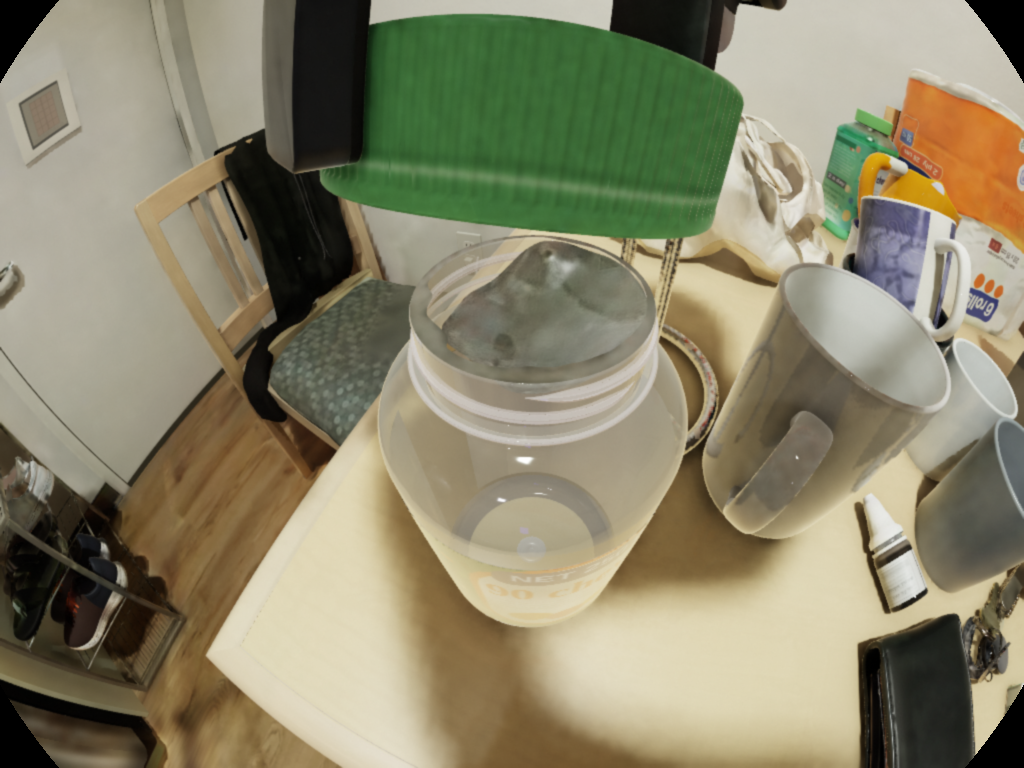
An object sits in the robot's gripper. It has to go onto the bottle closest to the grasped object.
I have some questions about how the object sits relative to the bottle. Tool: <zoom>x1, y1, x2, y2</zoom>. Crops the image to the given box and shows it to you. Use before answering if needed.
<zoom>280, 100, 850, 670</zoom>
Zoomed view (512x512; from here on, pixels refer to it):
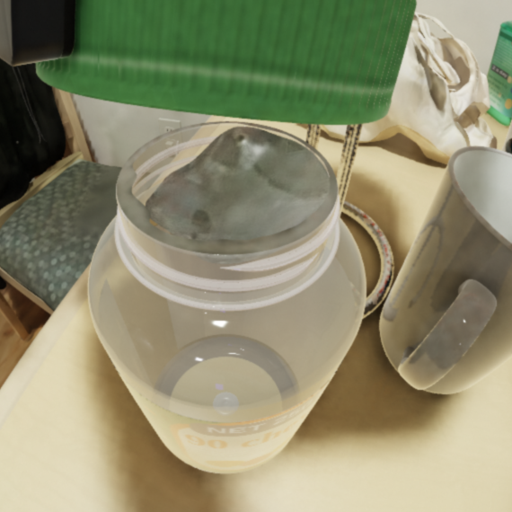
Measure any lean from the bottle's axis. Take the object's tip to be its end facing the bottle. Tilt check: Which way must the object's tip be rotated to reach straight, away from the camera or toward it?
The tip must be rotated 9° away from the camera.
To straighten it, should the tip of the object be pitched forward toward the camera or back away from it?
The tip should be pitched back away from the camera.
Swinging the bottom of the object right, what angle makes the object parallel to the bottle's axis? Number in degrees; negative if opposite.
8
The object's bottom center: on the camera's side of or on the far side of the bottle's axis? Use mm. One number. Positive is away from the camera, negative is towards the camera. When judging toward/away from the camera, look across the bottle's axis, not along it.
-3.8
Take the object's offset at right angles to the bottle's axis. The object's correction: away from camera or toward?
Away from the camera.
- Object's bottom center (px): (215, 65)
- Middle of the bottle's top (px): (226, 172)
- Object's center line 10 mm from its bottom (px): (222, 9)
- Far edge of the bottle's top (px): (225, 120)
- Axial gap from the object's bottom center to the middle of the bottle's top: 25.6 mm
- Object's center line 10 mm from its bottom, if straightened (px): (213, 9)
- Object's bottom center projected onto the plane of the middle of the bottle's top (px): (218, 182)
